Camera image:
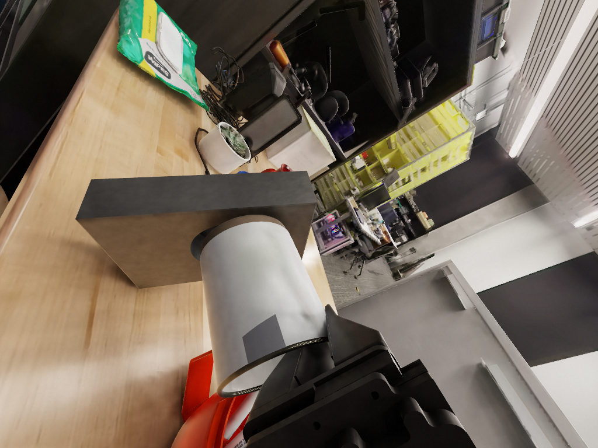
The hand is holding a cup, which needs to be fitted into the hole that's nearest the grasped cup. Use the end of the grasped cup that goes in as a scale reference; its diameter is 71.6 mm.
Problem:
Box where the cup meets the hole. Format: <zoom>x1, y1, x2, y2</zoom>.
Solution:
<zoom>110, 90, 430, 410</zoom>
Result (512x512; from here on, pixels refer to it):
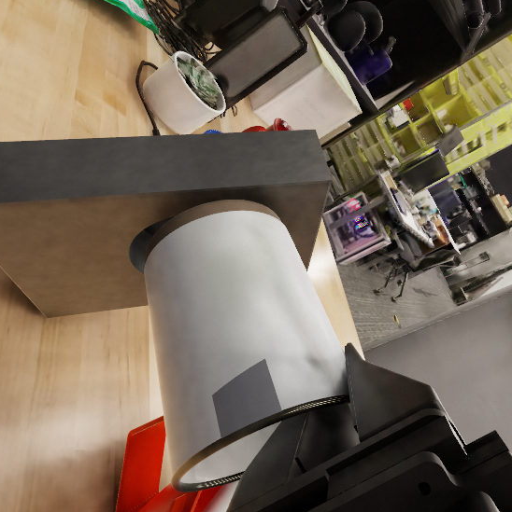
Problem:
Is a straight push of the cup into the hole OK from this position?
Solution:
No. Swing the cup's back end 8.9° to the left and 4.6° away from the viewer, pivoting on its leading end. Shift the cup 8.8 mm to the left and 19.6 mm away from the viewer. Then push it straight in.
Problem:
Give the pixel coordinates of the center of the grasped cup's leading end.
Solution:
(216, 245)
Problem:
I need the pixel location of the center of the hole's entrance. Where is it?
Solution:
(199, 252)
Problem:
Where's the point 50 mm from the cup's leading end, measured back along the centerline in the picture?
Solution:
(243, 333)
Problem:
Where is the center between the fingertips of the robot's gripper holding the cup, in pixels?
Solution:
(343, 362)
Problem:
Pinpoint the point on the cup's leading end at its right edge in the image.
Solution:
(280, 231)
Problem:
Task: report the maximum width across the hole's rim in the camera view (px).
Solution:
137 px
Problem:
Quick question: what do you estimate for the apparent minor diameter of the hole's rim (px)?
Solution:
70 px
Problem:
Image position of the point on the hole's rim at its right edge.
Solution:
(265, 246)
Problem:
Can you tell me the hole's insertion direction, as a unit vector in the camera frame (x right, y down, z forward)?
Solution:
[-0.20, -0.79, 0.58]
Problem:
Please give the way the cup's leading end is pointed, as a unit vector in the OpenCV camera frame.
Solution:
[-0.36, -0.72, 0.60]
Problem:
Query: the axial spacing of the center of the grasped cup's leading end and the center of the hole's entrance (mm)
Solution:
9.0 mm
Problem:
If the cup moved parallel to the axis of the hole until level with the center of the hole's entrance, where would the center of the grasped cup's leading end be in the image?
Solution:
(215, 230)
